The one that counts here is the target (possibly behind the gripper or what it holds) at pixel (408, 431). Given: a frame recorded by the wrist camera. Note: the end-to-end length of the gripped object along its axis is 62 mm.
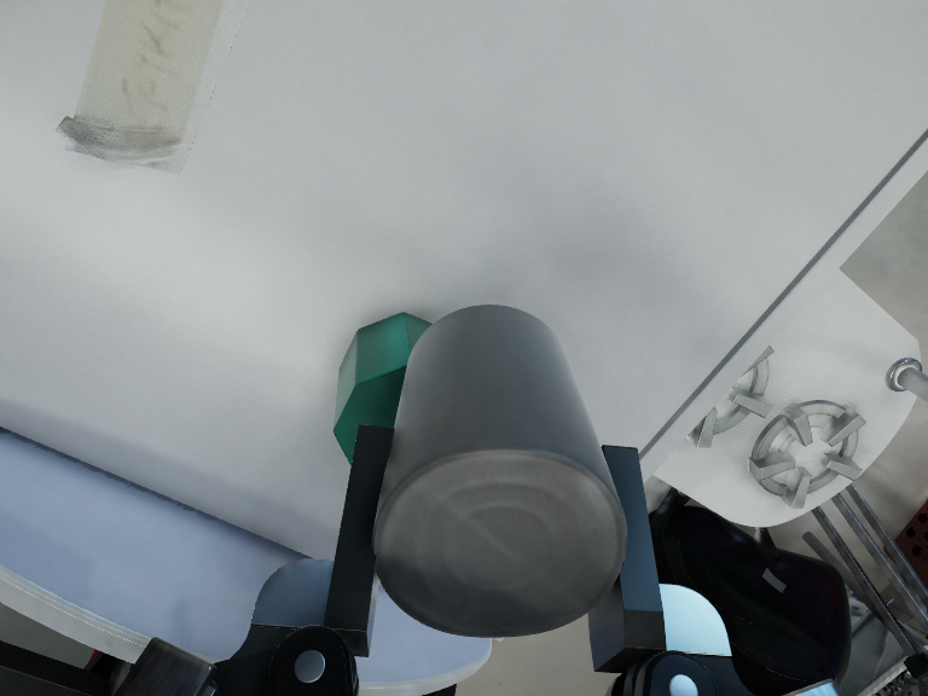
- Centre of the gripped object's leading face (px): [487, 379]
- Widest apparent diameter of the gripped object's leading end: 164 px
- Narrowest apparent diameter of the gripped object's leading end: 143 px
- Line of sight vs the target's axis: 31 degrees
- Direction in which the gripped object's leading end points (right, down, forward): [0.00, -0.43, 0.90]
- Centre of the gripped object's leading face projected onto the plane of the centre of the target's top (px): [485, 372]
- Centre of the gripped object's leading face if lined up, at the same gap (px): [409, 439]
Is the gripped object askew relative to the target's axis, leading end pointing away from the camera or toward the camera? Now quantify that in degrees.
0 degrees
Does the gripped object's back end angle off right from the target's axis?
No
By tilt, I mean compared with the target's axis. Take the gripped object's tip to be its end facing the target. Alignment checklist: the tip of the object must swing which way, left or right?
left
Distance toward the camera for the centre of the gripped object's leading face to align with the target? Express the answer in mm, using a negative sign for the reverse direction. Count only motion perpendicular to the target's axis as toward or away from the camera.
-11.8
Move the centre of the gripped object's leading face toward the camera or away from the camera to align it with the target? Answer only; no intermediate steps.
Away
